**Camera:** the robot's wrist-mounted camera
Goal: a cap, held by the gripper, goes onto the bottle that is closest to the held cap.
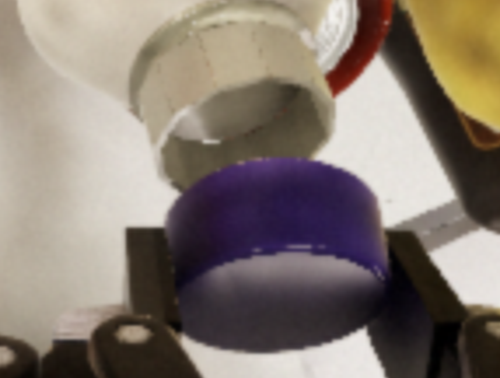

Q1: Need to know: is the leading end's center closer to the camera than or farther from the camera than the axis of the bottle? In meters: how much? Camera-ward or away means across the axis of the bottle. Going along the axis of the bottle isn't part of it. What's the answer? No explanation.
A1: Farther, 0.0044 m
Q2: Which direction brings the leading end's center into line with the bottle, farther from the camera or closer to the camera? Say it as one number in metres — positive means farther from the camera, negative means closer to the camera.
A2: -0.0044
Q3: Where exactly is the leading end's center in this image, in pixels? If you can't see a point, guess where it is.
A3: (270, 222)
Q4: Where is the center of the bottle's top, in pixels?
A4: (246, 142)
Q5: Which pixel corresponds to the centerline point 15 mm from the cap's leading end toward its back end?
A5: (277, 295)
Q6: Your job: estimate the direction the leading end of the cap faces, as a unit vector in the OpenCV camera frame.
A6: [0.00, -0.82, 0.57]
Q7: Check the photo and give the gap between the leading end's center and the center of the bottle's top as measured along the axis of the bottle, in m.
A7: 0.0156 m
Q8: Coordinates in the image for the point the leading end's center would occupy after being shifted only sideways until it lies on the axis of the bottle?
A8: (270, 209)
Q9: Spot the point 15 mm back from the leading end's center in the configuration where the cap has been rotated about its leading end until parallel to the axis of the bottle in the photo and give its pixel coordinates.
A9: (294, 292)
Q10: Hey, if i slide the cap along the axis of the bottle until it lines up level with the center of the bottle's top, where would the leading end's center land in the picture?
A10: (247, 155)
